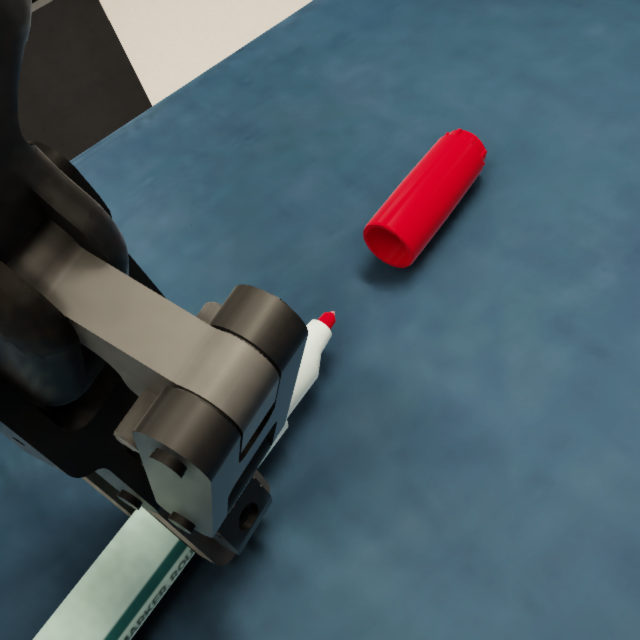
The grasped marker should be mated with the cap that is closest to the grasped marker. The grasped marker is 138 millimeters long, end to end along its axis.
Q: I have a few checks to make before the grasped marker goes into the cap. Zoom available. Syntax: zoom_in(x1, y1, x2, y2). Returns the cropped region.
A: zoom_in(280, 160, 470, 350)
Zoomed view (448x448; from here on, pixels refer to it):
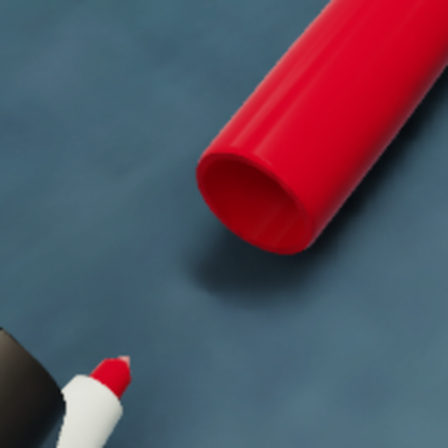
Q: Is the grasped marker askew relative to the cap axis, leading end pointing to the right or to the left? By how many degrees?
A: 1° left
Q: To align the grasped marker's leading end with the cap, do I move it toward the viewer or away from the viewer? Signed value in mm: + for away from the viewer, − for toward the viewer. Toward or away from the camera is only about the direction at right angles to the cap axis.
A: 2.0
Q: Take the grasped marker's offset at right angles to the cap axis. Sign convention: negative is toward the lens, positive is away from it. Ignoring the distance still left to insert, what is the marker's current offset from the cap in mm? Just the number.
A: -2.0
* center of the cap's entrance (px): (253, 203)
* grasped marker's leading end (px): (128, 356)
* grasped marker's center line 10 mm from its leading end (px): (79, 419)
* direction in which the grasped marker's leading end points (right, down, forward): [0.55, -0.71, 0.45]
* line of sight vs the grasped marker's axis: 62°
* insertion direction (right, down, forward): [0.57, -0.71, 0.43]
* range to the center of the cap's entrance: 26.1 cm
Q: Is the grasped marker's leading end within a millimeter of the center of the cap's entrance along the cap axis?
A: no
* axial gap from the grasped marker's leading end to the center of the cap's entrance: 27.3 mm
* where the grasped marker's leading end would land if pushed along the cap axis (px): (257, 195)
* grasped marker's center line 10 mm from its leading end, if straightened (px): (77, 419)
